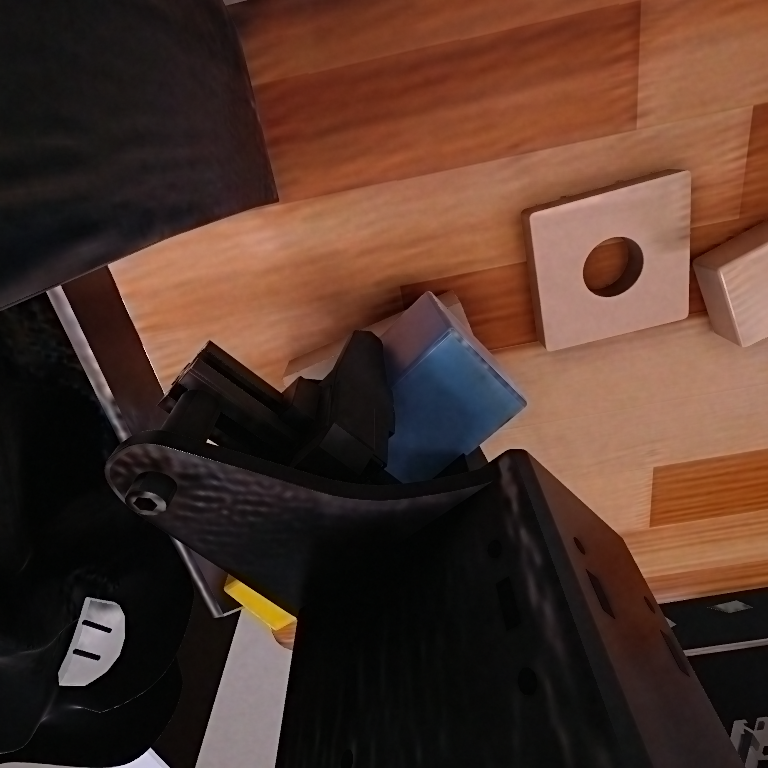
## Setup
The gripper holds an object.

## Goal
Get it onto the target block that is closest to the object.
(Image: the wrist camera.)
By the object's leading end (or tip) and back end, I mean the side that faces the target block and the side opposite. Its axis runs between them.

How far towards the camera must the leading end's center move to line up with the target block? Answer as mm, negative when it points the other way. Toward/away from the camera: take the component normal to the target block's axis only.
-0.4

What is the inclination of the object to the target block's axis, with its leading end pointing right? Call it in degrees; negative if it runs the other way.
-4

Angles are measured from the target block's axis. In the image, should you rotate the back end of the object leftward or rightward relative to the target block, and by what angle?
Leftward, 4°

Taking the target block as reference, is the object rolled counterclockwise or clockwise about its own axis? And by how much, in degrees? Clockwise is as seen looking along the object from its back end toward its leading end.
Counterclockwise, 21°

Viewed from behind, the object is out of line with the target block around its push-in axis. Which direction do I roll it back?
Clockwise

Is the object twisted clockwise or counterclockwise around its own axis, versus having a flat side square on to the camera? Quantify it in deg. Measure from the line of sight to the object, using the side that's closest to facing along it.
Counterclockwise, 35°
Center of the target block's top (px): x=387, y=380
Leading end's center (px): x=386, y=394
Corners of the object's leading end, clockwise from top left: x=280, y=432, x=427, y=288, x=494, y=356, x=351, y=482
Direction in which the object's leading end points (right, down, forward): [-0.10, -0.45, 0.89]
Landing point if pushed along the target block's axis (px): x=385, y=379
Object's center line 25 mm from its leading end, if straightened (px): x=388, y=441
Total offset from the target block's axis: 0.7 mm
